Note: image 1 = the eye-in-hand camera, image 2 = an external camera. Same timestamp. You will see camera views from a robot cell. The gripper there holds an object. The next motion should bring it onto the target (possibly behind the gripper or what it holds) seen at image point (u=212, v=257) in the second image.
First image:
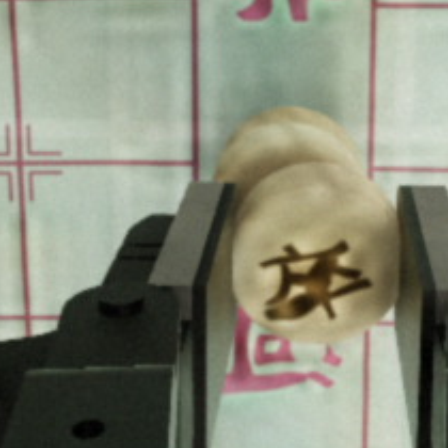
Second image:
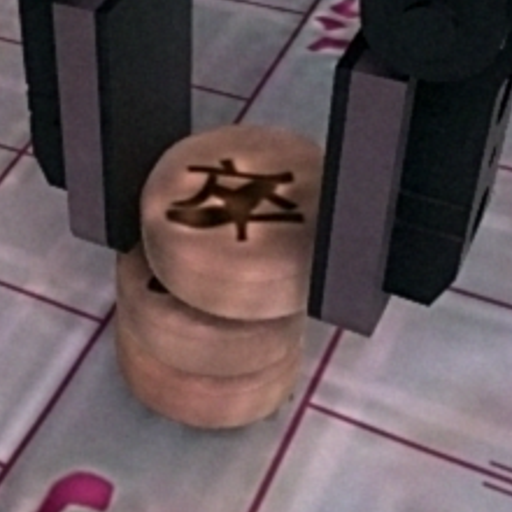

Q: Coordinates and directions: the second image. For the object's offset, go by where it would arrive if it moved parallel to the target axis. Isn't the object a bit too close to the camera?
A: Yes
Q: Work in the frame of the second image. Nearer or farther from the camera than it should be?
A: nearer
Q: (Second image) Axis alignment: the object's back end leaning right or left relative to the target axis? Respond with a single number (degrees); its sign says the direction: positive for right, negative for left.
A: -2.2
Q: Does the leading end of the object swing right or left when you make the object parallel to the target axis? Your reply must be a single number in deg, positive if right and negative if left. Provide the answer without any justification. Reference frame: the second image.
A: -2.2
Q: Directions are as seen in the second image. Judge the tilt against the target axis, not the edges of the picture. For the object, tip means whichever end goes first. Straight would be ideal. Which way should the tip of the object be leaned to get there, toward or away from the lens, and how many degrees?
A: Toward the lens, 4.7°
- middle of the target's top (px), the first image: (287, 218)
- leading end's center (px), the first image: (316, 235)
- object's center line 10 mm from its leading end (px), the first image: (316, 271)
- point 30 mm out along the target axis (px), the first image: (280, 317)
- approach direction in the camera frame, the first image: [-0.01, -0.20, 0.98]
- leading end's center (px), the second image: (245, 244)
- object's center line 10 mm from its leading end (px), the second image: (245, 191)
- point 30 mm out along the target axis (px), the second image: (218, 75)
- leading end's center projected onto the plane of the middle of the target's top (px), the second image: (244, 271)
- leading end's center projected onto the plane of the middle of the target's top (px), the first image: (316, 222)
